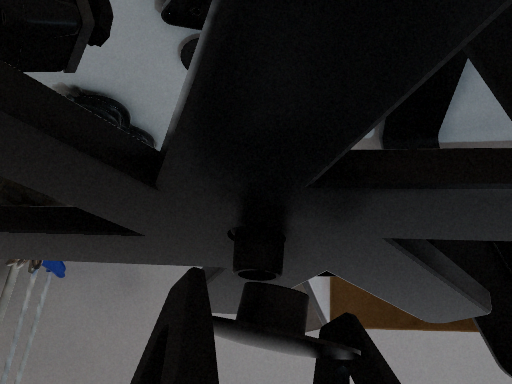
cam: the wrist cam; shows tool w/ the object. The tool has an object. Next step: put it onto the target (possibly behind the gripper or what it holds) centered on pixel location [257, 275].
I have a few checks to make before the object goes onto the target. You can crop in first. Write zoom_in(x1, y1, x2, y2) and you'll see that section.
zoom_in(190, 200, 370, 380)
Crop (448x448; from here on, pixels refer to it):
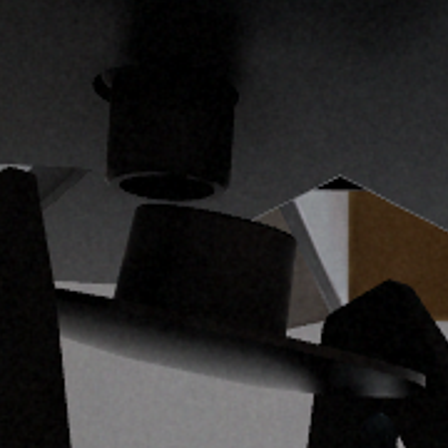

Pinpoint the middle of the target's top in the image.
[166, 188]

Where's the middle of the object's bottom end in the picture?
[216, 223]

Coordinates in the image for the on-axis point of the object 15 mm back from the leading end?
[190, 357]

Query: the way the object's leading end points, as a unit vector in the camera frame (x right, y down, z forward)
[0.21, -0.92, 0.32]

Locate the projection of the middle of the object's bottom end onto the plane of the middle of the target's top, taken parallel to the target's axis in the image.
[219, 186]

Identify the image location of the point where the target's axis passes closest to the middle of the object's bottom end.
[163, 225]

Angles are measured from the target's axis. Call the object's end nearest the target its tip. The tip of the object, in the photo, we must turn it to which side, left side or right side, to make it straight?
left

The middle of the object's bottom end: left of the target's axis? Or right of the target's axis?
Right

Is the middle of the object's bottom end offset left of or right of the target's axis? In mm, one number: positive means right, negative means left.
6.1

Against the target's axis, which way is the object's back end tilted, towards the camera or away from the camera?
Away
